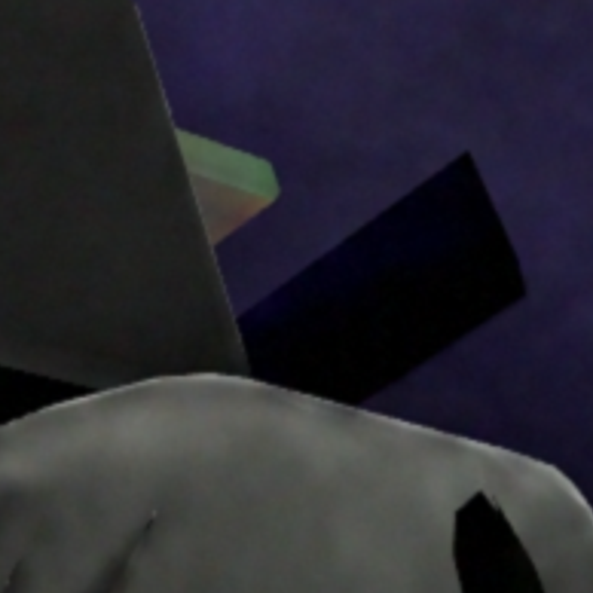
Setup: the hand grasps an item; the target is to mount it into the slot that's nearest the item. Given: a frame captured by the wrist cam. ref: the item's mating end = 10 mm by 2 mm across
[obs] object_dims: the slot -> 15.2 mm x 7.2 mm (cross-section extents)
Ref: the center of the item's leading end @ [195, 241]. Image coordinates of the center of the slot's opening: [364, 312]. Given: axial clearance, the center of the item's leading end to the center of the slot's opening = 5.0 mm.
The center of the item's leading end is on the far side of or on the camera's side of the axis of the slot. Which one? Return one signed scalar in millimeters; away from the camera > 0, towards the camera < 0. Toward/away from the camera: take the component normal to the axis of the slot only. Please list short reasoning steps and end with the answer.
Leading end at [195, 241], slot at [364, 312]
Gap along the axis ≈ 5.0 mm
Pushed straight in, it lands at [268, 264]
Its miss has a component of 106.1 px away from the camera
Scale that way ≈ 17.3 px/mm
Offset = 106.1 / 17.3 = 6.1 mm
Final answer: 6.1

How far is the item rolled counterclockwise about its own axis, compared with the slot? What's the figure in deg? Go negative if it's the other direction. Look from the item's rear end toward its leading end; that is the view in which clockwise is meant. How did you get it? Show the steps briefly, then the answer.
Across its leading end, its midline runs from [189, 222] to [201, 259]
Matched to the slot, that would run from [189, 222] to [202, 259]
So it's rolled about 1° clockwise
Final answer: -1
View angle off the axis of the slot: 39 deg
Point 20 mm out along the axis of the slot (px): [38, 211]
